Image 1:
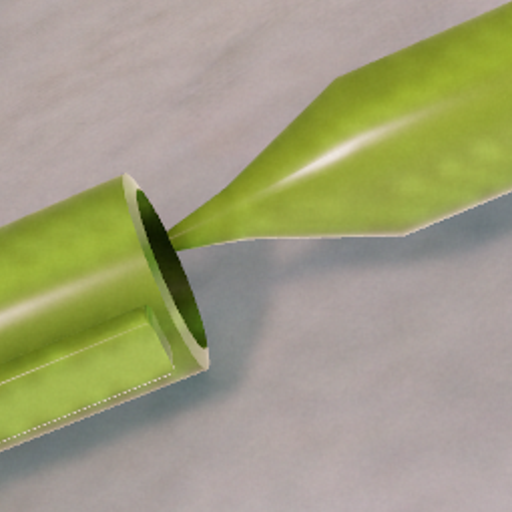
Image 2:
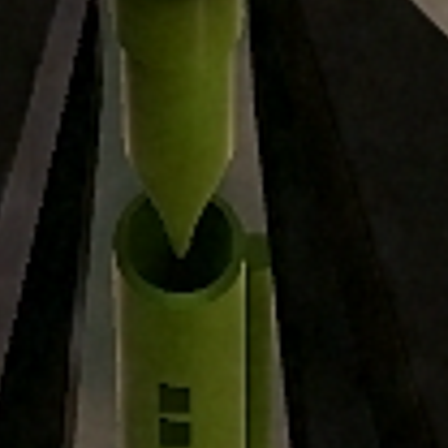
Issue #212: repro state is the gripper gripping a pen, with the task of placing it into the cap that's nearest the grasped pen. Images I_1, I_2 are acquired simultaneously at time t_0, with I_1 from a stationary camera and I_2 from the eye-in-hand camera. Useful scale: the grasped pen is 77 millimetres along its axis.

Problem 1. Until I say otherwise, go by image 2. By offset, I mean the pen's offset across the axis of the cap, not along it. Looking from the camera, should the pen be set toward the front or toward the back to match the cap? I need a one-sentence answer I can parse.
It should be set toward the back.

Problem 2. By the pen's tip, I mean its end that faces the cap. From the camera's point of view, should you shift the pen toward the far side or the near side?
The far side
